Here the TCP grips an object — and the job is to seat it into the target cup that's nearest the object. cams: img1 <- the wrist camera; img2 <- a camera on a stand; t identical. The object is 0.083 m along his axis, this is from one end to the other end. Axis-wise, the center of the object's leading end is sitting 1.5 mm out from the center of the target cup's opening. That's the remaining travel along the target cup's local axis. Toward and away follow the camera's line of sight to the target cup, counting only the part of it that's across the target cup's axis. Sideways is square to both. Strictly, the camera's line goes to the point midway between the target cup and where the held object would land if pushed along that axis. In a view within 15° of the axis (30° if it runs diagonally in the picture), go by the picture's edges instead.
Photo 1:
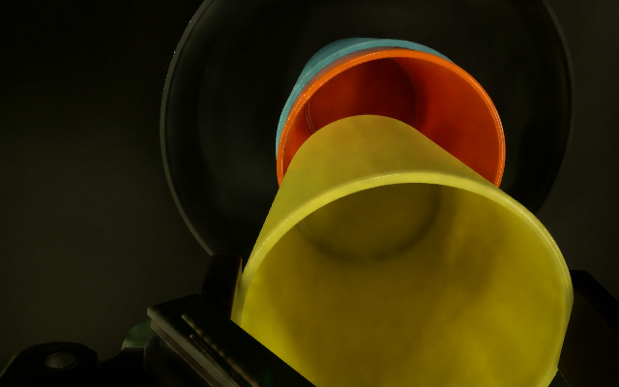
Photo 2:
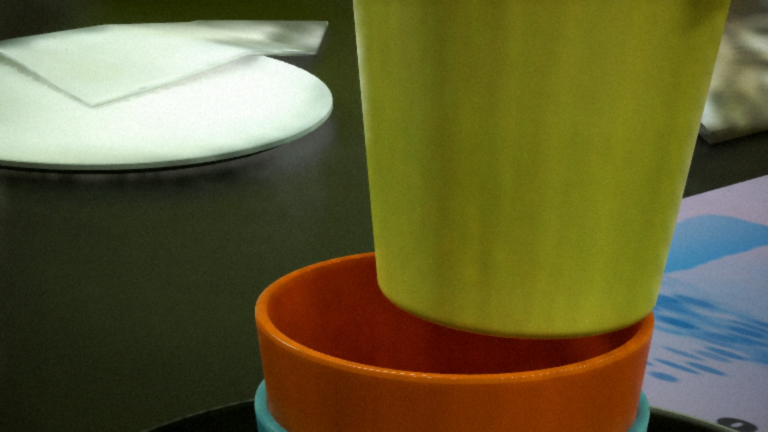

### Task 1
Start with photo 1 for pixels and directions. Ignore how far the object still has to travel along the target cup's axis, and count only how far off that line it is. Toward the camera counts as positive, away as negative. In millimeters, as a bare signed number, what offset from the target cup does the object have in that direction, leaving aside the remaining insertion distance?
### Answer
-3.6

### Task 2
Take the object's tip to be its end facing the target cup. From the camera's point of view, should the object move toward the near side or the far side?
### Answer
Toward the near side.

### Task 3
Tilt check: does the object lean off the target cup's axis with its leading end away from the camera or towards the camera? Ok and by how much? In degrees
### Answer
0°

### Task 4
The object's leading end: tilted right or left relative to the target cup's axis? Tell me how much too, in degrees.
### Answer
Right, 2°
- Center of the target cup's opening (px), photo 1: (392, 165)
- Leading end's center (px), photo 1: (364, 191)
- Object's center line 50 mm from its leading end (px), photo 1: (383, 262)
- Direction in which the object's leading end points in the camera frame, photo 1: [-0.03, -0.39, 0.92]
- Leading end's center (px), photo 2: (516, 295)
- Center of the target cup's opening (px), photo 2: (455, 308)
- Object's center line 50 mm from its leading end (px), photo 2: (535, 48)
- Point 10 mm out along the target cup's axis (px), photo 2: (456, 259)
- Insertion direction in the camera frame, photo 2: [-0.02, 0.95, 0.30]
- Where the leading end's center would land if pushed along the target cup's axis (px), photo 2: (516, 302)
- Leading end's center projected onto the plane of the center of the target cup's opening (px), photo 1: (363, 189)

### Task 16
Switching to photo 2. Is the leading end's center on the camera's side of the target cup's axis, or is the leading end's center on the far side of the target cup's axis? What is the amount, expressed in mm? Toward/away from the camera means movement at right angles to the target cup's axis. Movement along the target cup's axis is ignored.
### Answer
Far side, 4.2 mm

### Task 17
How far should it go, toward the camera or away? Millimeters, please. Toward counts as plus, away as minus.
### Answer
+4.2 mm
